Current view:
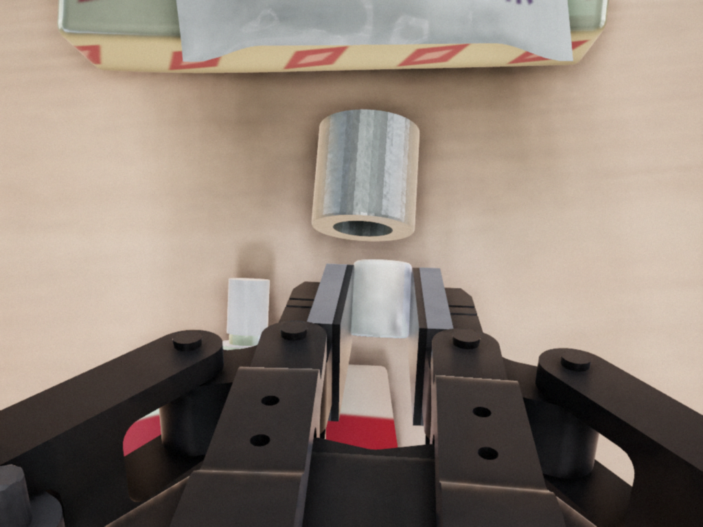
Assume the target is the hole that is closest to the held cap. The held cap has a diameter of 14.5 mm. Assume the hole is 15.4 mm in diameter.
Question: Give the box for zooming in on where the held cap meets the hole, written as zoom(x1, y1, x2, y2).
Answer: zoom(300, 170, 480, 350)
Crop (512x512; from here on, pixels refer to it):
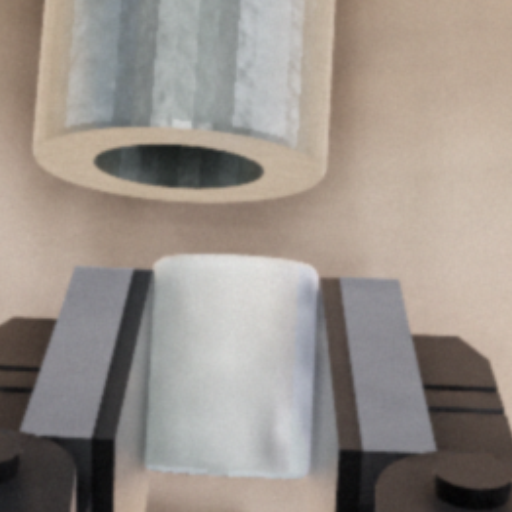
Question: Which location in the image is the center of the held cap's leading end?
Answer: [235, 262]
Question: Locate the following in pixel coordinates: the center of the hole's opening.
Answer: [178, 167]
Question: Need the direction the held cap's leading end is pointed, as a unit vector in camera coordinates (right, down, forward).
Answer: [0.05, -0.99, 0.09]
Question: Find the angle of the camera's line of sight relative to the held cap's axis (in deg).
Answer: 84°
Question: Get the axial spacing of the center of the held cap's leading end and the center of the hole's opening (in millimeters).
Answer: 9.1 mm
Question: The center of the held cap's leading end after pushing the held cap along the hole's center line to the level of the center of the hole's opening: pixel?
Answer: [241, 162]
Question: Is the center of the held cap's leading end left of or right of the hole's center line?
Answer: right
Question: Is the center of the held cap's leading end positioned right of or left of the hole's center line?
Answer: right
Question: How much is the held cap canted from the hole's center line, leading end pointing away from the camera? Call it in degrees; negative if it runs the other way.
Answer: -6
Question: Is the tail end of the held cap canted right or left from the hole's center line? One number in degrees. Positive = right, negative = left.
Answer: +1
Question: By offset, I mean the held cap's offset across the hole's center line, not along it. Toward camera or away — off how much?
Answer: 3.0 mm toward the camera.
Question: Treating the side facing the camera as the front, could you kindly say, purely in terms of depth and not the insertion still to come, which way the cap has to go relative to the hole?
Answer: Toward the back
